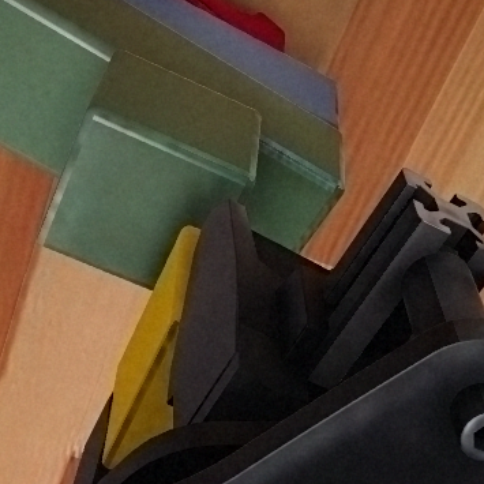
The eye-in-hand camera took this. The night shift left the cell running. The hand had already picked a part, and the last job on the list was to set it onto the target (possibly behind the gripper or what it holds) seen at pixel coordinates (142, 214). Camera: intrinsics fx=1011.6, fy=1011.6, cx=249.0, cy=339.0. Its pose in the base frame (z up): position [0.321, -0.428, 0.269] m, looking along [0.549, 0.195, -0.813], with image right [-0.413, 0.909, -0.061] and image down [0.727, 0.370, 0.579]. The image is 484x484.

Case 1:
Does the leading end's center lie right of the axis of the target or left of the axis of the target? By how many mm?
Right, 18.7 mm
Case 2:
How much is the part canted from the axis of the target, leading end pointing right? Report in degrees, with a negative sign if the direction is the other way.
-3
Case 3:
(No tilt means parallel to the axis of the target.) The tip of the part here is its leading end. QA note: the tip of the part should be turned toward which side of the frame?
Right
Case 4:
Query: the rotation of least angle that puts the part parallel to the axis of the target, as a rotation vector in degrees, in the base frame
[3, 2, 0]
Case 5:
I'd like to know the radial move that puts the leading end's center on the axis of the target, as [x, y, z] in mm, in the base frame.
[-1.9, -19.5, 0.0]
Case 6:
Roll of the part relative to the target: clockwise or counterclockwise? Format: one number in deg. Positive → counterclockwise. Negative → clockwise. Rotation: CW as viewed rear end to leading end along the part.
0
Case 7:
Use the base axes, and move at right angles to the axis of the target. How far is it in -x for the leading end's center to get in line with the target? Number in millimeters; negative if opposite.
1.9
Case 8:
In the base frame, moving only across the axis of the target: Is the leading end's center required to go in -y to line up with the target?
Yes
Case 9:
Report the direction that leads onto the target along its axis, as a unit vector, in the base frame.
[0.00, 0.00, -1.00]
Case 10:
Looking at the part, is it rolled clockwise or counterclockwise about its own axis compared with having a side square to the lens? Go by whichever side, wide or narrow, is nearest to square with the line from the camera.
Clockwise
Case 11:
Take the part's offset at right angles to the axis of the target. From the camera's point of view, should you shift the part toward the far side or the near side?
The near side
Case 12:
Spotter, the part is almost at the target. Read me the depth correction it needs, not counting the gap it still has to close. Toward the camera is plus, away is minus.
+6.0 mm
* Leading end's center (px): [235, 329]
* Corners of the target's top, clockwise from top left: [85, 105], [258, 181], [191, 311], [32, 246]
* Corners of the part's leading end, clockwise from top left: [185, 219], [361, 288], [278, 425], [115, 368]
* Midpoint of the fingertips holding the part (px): [215, 338]
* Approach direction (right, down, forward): [0.06, -0.58, 0.81]
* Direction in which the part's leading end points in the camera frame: [0.00, -0.57, 0.82]
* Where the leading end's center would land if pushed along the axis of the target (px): [243, 267]
